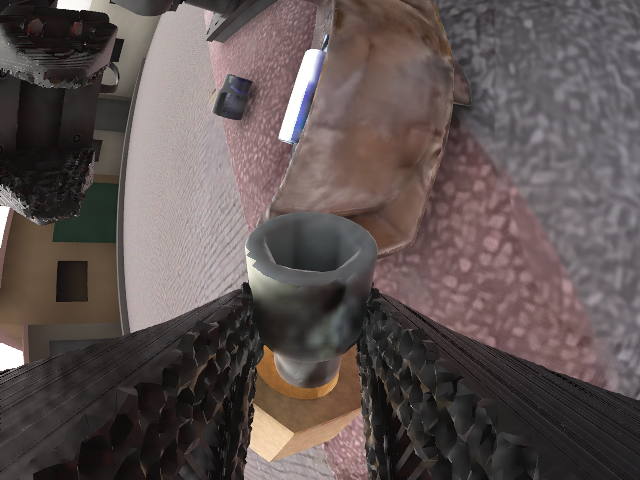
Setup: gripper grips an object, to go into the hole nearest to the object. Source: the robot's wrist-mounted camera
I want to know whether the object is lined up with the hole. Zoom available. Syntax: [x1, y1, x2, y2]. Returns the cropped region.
[160, 100, 540, 480]
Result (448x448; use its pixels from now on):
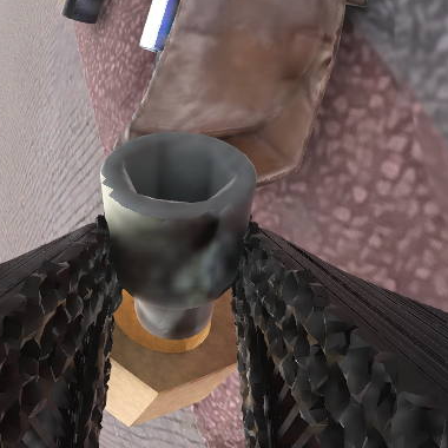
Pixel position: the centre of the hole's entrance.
(161, 306)
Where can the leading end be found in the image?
(174, 308)
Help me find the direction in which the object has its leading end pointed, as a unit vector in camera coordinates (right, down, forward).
[-0.05, 0.85, 0.53]
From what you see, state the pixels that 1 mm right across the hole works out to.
3.4
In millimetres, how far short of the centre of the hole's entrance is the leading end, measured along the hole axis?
11 mm
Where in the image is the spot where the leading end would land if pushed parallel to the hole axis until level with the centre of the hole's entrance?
(160, 331)
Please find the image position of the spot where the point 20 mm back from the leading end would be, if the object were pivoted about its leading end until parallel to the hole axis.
(206, 254)
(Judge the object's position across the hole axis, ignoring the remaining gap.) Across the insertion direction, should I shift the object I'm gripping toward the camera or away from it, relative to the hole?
I should shift it away from the camera.
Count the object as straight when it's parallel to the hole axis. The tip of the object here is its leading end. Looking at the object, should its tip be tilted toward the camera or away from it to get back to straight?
toward
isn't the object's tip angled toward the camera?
no
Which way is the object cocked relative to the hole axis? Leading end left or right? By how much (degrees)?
15.8° right
